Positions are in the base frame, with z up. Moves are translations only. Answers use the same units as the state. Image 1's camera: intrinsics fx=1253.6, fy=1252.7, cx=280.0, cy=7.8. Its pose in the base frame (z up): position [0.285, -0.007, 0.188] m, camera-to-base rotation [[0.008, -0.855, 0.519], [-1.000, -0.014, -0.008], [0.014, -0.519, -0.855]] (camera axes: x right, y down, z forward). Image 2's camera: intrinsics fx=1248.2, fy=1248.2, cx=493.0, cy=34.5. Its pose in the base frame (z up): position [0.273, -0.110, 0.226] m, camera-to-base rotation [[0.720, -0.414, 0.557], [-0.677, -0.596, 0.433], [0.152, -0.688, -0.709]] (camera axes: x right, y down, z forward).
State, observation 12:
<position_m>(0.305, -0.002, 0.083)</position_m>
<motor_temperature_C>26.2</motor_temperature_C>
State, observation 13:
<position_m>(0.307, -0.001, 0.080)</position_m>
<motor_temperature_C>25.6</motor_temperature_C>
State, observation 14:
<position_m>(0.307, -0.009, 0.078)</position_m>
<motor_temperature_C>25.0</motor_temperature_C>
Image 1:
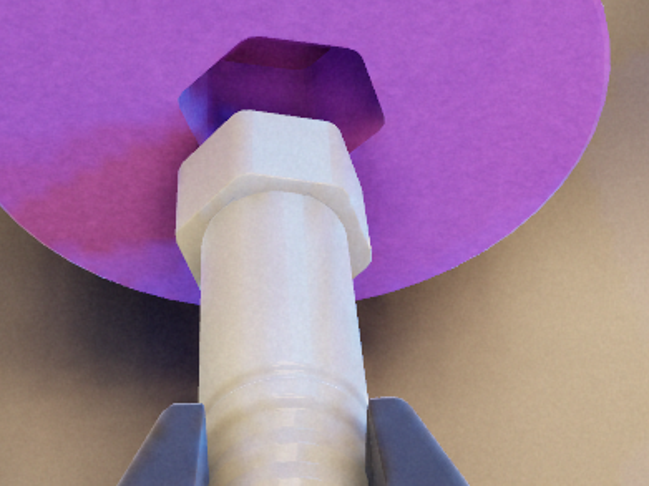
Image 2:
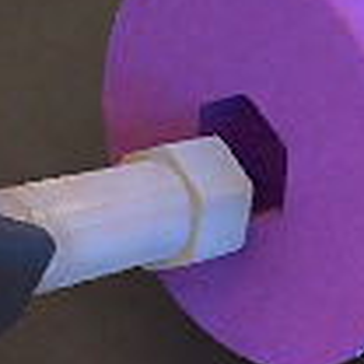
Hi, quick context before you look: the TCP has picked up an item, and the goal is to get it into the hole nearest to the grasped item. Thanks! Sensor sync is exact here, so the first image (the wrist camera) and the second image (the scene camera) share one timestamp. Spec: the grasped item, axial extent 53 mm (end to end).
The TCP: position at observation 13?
(0.307, -0.001, 0.080)
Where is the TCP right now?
(0.307, -0.009, 0.078)
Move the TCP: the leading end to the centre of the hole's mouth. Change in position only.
(0.005, -0.001, 0.007)
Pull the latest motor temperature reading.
25.0 C
